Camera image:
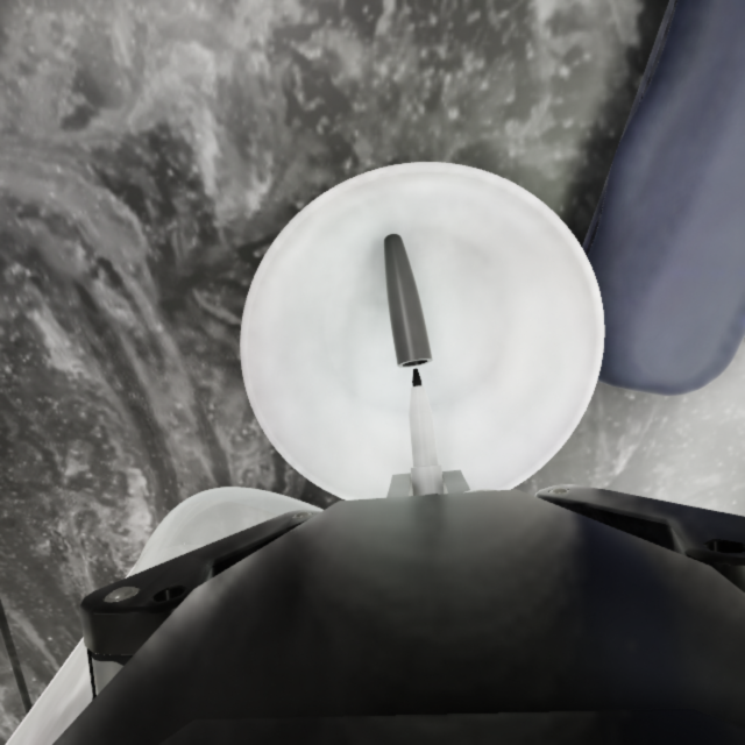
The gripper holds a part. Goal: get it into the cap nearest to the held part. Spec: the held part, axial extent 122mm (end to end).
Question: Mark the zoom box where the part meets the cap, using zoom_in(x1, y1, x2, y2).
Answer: zoom_in(350, 320, 470, 440)
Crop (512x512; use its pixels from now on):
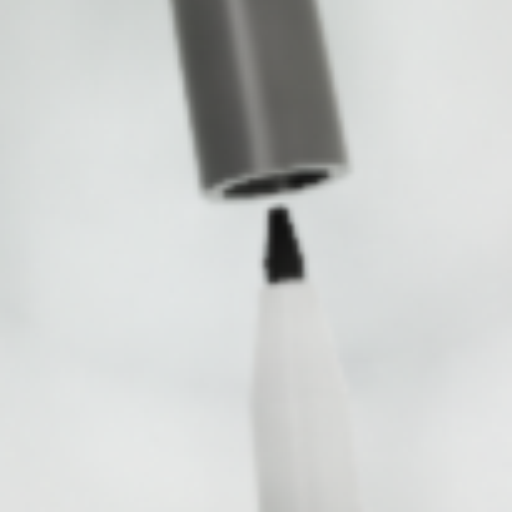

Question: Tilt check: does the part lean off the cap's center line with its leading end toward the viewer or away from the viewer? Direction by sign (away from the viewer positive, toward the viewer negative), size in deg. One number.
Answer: 1

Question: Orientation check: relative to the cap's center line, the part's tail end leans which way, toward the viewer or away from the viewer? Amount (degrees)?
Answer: toward, 1°

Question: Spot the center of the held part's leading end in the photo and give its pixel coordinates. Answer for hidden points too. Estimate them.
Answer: x=277, y=203

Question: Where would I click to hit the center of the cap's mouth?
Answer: x=276, y=183

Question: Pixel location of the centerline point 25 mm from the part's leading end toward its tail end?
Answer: x=309, y=501

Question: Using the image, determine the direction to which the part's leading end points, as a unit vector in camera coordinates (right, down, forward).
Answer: [-0.09, -0.98, 0.18]

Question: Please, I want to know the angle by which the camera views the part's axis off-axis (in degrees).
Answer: 79°

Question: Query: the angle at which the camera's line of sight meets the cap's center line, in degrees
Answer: 80°

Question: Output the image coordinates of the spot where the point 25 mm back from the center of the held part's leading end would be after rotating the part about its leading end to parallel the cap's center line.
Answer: x=331, y=499

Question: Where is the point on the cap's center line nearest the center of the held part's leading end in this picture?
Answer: x=280, y=203

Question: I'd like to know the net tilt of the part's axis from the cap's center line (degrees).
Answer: 4°
